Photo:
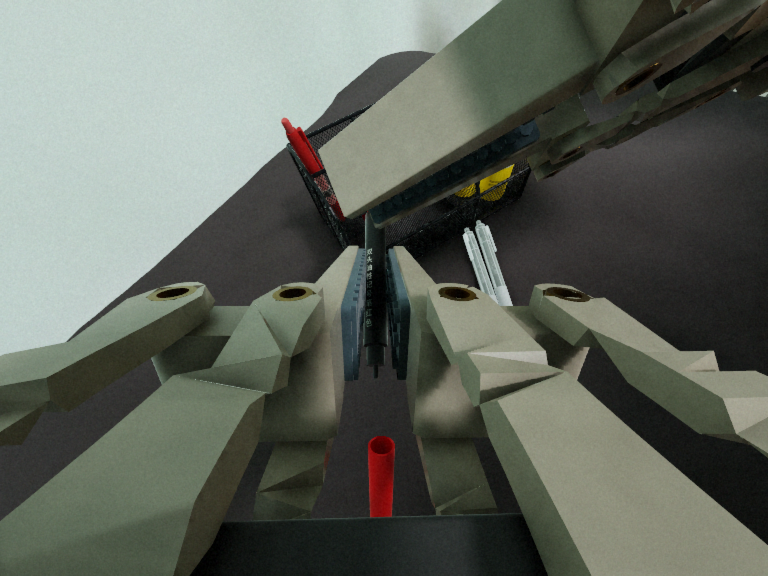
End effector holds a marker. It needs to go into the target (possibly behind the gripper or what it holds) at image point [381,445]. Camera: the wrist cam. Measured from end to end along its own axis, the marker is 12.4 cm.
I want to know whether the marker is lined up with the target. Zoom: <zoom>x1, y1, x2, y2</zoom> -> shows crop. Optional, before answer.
<zoom>280, 320, 460, 500</zoom>
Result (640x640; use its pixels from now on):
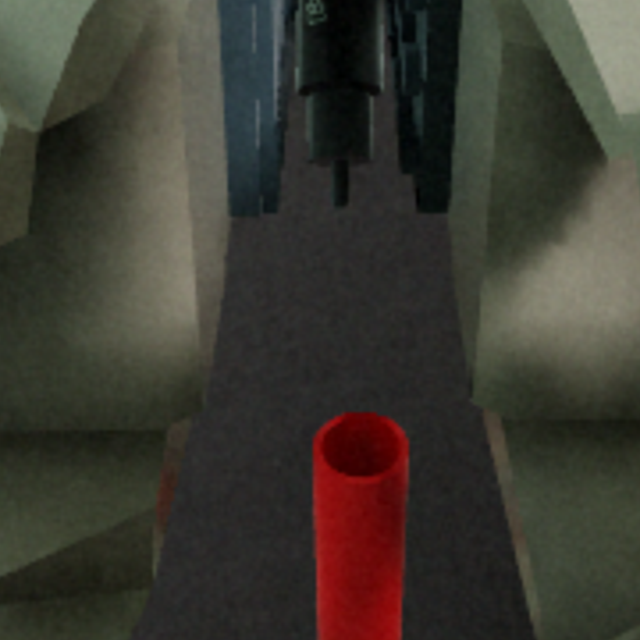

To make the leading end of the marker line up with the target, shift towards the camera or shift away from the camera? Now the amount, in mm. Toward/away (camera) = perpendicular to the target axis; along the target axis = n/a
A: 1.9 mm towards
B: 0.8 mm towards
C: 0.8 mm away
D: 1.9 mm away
A

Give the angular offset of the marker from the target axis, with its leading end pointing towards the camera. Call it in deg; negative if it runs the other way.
33

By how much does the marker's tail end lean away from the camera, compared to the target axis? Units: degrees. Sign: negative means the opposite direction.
33

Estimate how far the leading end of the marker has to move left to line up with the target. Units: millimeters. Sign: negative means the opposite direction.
-2.2

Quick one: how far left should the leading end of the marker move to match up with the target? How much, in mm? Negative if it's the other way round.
-2.2

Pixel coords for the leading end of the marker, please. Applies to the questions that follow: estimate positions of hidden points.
(340, 209)

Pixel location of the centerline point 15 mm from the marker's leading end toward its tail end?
(340, 60)

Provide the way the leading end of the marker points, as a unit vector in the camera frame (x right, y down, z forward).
[0.02, 0.89, -0.46]

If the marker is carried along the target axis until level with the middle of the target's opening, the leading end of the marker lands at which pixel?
(338, 432)
